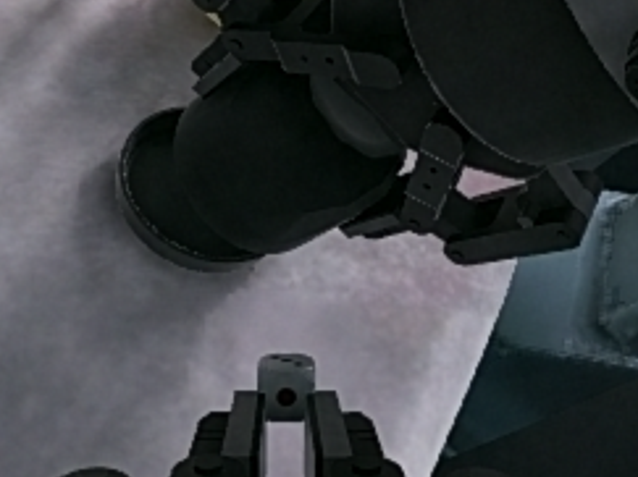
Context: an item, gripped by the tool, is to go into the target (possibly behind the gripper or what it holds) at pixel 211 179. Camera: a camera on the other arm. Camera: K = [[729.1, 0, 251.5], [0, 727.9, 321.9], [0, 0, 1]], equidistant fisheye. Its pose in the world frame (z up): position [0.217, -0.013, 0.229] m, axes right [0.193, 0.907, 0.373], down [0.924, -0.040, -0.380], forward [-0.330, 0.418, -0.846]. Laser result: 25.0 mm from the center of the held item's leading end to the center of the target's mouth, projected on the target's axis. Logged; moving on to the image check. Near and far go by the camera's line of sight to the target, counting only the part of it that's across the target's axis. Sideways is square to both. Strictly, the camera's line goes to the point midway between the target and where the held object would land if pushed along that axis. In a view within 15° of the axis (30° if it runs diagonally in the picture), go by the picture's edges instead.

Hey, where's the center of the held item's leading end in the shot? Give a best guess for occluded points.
(255, 167)
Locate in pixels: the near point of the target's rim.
(170, 241)
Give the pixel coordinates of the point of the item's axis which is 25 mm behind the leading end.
(290, 143)
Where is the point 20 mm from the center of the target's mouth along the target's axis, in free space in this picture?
(227, 153)
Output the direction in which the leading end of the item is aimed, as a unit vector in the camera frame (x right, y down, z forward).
[-0.54, 0.20, 0.82]
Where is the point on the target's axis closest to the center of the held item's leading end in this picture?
(231, 146)
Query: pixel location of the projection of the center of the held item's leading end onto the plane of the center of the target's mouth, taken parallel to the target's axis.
(233, 198)
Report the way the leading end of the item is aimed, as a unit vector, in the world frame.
[-0.19, -0.16, -0.97]
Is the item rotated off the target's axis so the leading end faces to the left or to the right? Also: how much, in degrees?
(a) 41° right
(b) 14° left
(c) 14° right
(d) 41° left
b
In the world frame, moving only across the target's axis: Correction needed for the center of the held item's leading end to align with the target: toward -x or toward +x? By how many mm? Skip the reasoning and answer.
-x, 10 mm
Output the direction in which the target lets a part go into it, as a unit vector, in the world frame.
[0.00, 0.00, -1.00]
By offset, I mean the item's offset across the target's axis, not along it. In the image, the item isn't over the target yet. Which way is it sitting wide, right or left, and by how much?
Right, 13 mm
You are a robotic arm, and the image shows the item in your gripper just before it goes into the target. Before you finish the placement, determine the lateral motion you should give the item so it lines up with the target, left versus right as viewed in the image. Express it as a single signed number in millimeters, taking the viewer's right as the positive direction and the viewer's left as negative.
-13 mm
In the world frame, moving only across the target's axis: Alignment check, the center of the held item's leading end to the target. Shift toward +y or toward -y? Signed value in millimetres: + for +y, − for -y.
-9
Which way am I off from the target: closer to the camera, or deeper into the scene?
Closer to the camera.
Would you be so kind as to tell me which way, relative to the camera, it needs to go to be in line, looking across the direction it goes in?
Away from the camera
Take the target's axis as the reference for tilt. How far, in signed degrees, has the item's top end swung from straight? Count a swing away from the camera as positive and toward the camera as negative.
-3°
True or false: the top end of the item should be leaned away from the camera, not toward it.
True
